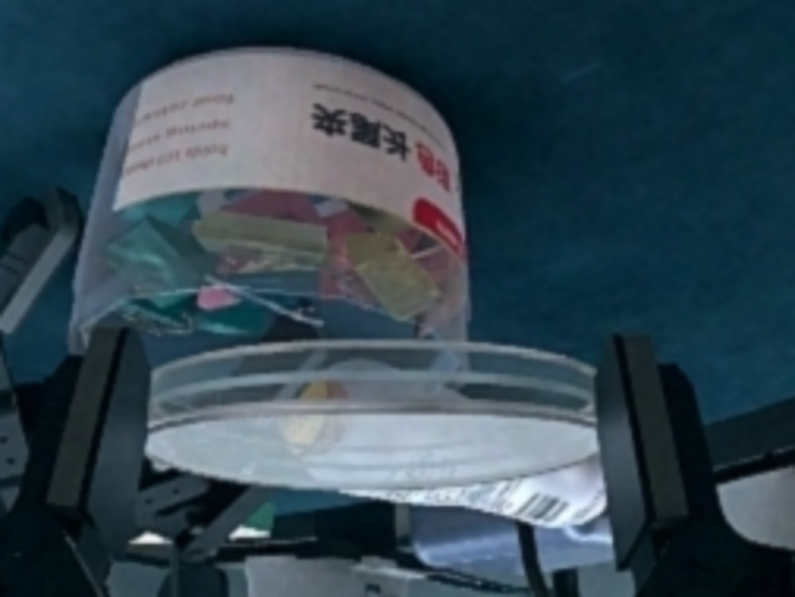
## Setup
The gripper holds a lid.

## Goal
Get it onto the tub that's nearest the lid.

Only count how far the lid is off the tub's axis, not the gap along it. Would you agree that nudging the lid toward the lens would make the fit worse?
Yes

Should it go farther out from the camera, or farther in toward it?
Farther out from the camera, 18 mm.

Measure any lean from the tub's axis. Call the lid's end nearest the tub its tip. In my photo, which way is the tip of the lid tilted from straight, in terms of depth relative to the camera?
Toward the camera

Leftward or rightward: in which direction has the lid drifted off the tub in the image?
Rightward

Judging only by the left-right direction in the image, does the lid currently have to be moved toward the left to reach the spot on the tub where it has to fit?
Yes

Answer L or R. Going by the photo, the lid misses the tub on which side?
R
